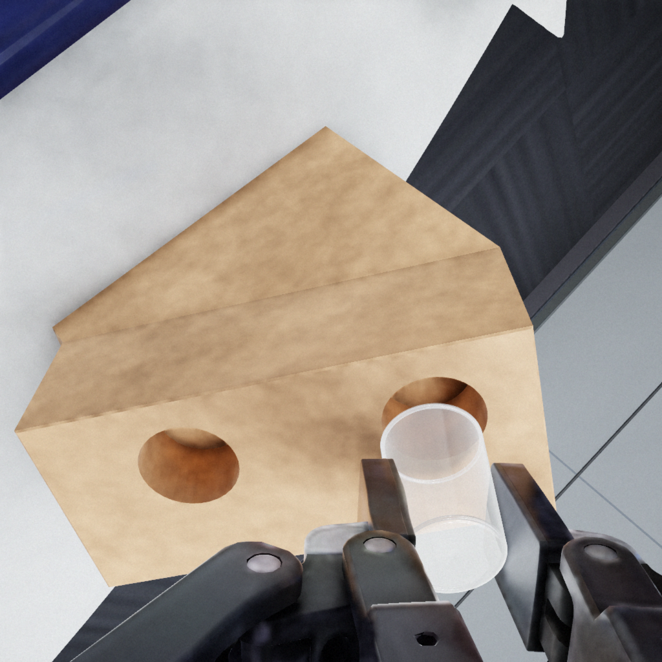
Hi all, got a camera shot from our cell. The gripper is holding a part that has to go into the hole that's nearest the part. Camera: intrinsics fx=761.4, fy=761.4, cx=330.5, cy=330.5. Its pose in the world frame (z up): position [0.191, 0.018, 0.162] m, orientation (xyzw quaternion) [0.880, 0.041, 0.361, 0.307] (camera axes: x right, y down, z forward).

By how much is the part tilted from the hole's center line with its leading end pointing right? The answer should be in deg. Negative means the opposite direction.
-1

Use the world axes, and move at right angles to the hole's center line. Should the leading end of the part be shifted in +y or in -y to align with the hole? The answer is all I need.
+y

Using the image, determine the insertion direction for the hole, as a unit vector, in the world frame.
[0.64, 0.00, -0.77]

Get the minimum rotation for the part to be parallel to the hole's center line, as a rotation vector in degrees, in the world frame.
[0, -1, 0]

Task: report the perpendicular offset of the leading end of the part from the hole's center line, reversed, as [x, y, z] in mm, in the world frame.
[-0.8, 5.3, -0.7]

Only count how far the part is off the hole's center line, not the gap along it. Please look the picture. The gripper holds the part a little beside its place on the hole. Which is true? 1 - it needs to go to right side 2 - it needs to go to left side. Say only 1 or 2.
1

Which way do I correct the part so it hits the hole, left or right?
right

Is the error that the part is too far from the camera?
Yes

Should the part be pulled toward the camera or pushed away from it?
pulled

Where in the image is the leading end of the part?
(431, 443)

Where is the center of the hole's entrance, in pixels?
(434, 420)

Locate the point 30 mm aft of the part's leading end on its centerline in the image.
(449, 541)

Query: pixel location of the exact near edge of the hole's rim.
(427, 377)

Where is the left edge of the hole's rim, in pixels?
(382, 428)

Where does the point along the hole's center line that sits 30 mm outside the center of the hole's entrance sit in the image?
(451, 514)

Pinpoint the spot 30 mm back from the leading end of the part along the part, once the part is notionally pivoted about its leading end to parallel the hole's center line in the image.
(447, 542)

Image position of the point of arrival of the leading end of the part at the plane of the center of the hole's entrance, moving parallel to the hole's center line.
(430, 437)
